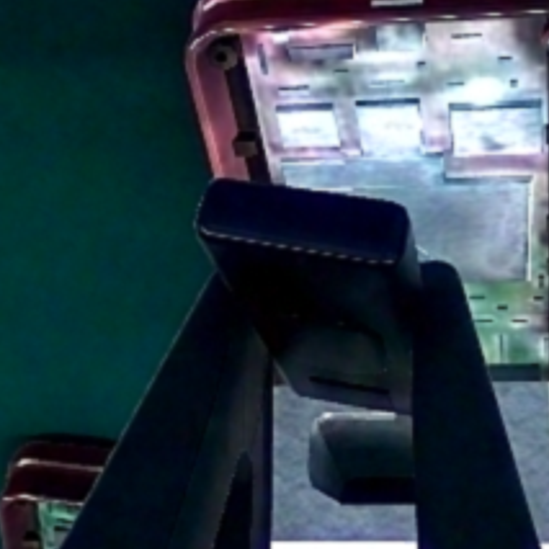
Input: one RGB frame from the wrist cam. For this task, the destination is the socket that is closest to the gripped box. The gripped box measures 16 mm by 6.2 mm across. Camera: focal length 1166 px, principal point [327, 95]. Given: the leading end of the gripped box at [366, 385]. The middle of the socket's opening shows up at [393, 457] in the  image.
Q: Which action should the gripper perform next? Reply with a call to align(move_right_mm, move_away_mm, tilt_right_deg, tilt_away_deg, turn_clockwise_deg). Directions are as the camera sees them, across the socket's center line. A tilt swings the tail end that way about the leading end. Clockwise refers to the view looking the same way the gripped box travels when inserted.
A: align(0.4, -0.4, 1, 5, -11)
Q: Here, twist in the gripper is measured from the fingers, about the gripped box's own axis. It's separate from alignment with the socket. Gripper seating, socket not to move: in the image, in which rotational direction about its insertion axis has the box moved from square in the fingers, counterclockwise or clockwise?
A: Clockwise
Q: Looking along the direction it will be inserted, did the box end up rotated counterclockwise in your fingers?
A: No
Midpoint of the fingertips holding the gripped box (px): [340, 296]
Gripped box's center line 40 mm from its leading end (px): [310, 245]
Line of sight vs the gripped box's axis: 16 degrees
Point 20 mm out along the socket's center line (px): [374, 399]
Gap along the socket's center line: 2.4 cm
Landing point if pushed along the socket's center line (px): [389, 455]
